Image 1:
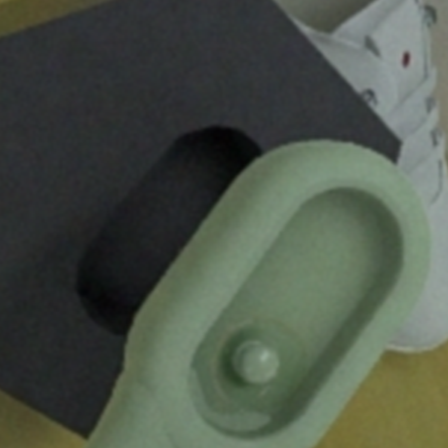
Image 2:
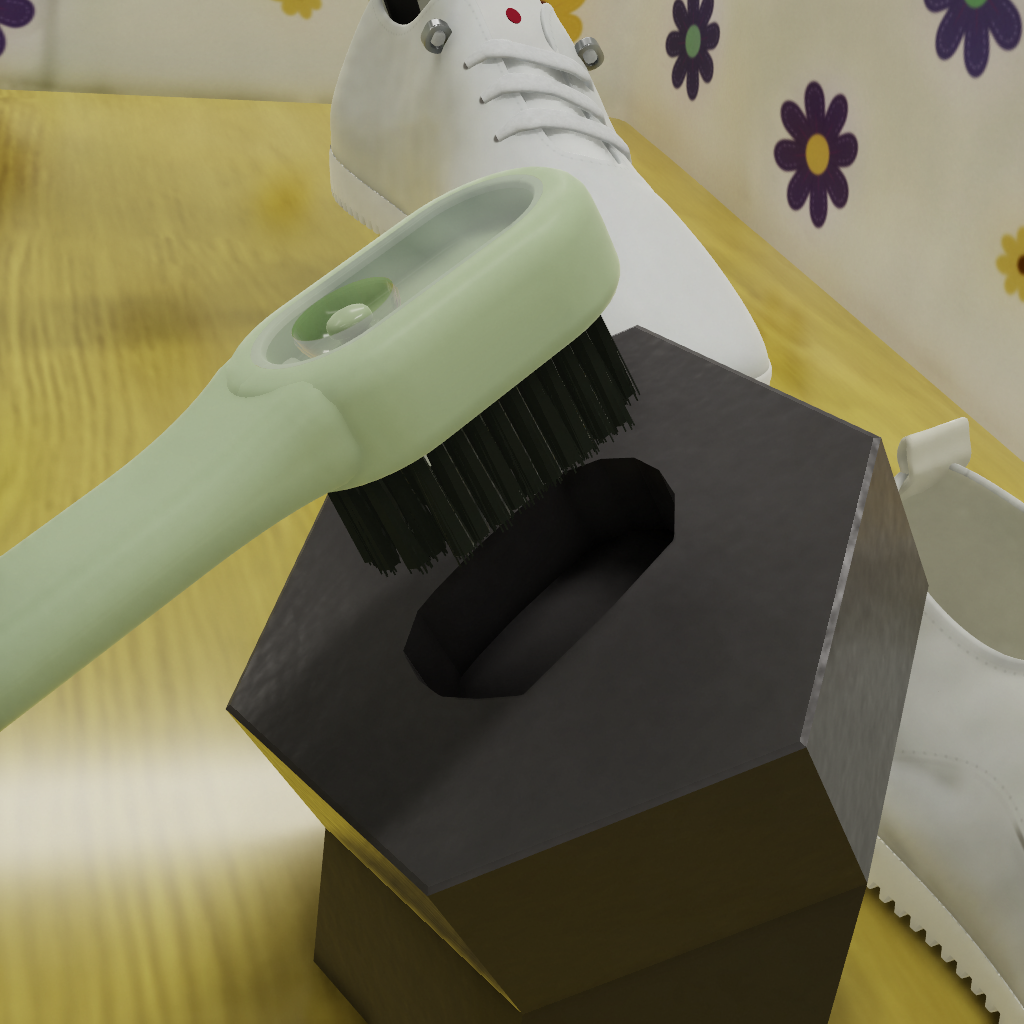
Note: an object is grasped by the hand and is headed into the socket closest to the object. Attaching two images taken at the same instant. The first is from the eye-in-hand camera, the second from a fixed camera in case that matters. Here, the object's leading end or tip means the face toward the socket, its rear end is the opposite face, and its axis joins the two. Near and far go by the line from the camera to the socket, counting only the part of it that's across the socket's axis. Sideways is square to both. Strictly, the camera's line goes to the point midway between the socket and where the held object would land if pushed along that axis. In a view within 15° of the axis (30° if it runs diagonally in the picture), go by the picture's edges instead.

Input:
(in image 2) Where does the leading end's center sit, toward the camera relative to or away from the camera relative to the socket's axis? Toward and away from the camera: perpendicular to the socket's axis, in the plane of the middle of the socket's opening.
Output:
Toward
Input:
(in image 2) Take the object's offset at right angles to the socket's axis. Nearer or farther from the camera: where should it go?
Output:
farther
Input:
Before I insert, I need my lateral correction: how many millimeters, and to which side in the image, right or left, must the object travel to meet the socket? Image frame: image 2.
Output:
2.6 mm, left
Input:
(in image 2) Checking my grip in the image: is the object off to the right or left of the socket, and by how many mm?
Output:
Right, 2.6 mm
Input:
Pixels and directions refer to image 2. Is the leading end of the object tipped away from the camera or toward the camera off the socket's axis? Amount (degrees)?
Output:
13.7° toward
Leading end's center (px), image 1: (235, 282)
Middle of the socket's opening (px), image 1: (178, 235)
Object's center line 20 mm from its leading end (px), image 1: (263, 297)
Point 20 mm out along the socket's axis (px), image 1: (206, 263)
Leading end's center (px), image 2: (506, 477)
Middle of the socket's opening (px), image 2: (543, 574)
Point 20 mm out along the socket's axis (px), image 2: (502, 501)
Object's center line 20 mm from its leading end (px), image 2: (454, 378)
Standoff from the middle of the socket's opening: 27.7 mm
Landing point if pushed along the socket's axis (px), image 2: (563, 580)
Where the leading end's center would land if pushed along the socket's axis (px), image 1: (194, 241)
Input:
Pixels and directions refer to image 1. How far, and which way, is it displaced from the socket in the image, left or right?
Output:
3.8 mm right
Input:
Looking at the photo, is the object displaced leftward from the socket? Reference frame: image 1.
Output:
No
